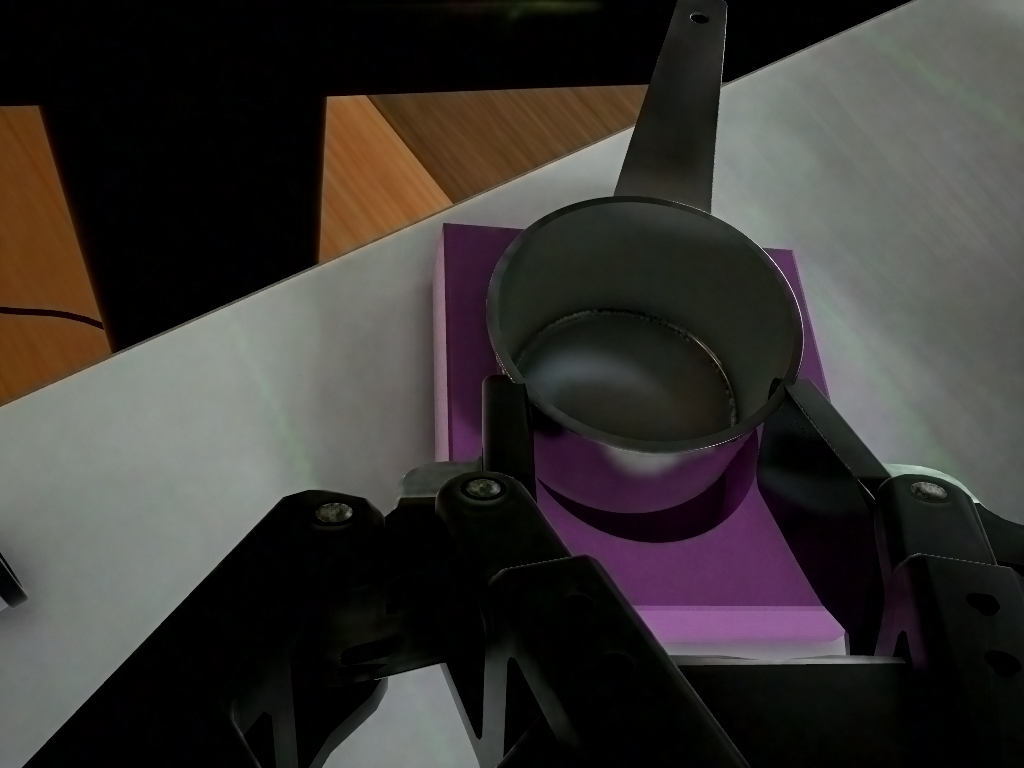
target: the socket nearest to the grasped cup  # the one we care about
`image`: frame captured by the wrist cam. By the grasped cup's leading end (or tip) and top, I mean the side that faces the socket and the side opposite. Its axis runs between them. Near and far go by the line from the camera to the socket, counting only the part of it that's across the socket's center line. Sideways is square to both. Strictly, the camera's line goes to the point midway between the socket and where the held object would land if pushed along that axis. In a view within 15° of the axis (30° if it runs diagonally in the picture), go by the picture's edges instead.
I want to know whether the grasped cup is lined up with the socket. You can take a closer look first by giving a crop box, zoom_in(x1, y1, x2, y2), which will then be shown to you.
zoom_in(360, 150, 860, 650)
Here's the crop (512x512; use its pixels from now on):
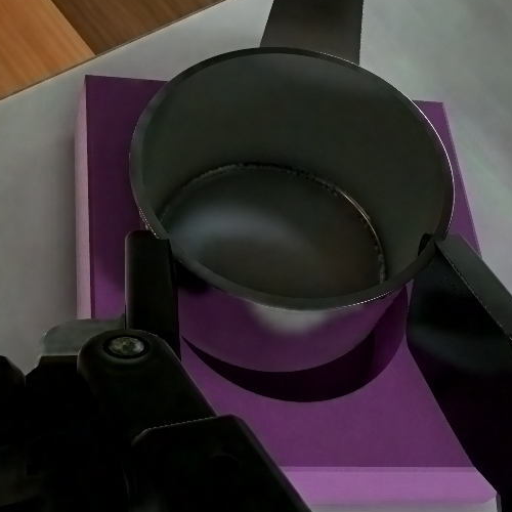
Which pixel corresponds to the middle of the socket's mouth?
(285, 279)
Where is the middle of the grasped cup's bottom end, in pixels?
(265, 262)
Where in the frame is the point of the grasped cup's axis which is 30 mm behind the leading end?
(291, 169)
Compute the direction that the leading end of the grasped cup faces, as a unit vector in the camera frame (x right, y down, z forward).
[-0.05, 0.55, 0.84]
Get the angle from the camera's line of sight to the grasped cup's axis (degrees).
33 degrees
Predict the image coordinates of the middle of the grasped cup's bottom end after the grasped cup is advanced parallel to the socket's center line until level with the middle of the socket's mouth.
(254, 281)
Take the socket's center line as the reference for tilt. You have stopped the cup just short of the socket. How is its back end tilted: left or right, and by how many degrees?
Left, 8°
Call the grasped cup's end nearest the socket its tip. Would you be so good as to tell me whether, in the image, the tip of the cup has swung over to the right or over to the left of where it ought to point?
It has swung 8° over to the right.
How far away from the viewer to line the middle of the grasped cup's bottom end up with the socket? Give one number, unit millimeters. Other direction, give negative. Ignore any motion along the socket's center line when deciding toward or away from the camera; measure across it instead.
4
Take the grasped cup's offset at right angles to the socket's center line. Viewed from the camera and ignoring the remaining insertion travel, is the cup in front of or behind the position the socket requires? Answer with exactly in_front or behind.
in_front
